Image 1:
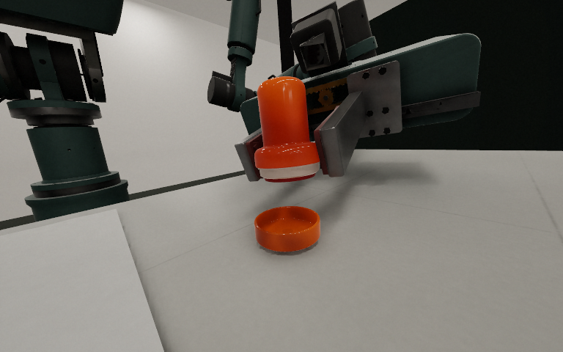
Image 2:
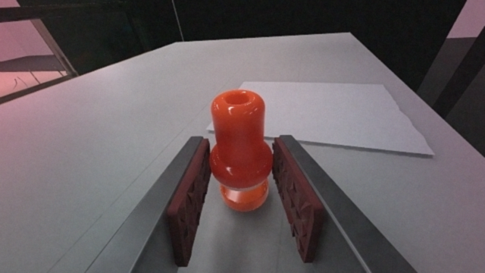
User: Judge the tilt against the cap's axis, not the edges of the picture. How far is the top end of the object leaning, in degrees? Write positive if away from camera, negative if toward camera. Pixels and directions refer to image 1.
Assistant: +3°

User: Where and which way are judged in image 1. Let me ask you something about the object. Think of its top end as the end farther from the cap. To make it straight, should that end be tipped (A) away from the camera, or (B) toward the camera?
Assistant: B

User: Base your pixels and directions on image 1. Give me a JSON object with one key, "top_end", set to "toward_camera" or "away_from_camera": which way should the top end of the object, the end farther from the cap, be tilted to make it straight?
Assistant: {"top_end": "toward_camera"}

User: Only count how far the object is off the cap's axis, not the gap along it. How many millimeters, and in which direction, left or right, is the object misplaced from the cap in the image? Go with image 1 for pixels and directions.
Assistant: 2.3 mm, right

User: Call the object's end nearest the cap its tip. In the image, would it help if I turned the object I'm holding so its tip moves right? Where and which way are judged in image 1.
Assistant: No

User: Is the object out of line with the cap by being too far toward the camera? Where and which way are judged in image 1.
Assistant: No

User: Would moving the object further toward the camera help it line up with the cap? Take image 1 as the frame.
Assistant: Yes
